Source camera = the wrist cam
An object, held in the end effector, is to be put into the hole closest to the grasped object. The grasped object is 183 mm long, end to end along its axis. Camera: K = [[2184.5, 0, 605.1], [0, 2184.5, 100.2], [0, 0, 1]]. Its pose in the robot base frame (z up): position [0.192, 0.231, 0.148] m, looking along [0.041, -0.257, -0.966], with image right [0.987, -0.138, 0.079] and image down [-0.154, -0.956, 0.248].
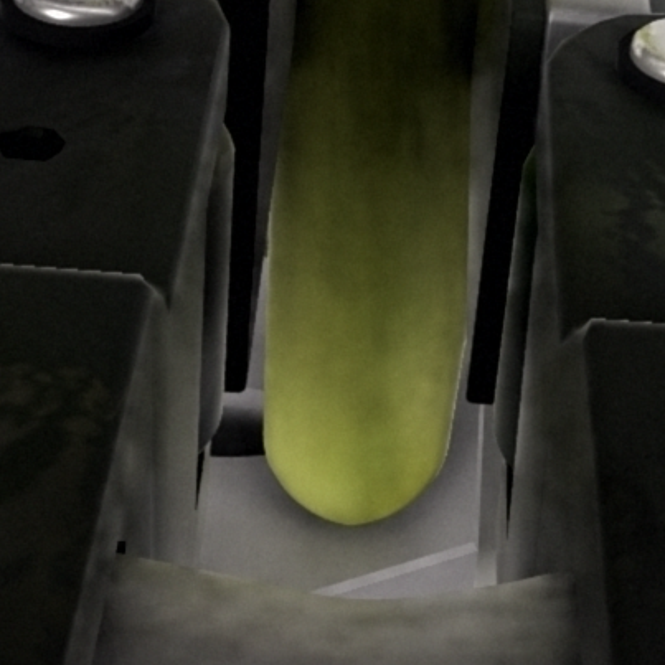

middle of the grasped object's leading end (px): [351, 493]
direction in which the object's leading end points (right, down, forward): [-0.12, 0.85, 0.51]
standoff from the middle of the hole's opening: 0.9 mm
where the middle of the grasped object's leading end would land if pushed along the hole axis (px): [350, 503]

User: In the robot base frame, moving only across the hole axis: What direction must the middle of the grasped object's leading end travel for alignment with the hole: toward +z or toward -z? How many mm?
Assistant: 7.9 mm -z

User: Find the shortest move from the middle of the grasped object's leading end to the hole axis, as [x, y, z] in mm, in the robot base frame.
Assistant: [-9.0, 4.7, -7.9]

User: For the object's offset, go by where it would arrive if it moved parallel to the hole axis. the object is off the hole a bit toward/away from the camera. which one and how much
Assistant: toward, 8.6 mm

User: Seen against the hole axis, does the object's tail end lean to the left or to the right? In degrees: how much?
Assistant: 0°

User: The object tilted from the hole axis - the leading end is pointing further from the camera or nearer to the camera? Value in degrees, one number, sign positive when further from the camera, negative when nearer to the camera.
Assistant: 1

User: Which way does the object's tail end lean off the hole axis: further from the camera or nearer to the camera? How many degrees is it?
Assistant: 1° nearer

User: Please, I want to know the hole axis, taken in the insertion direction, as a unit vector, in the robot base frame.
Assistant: [-0.24, -0.93, -0.28]

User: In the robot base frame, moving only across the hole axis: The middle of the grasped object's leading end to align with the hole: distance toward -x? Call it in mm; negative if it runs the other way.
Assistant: 9.0

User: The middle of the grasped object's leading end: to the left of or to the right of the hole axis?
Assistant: right
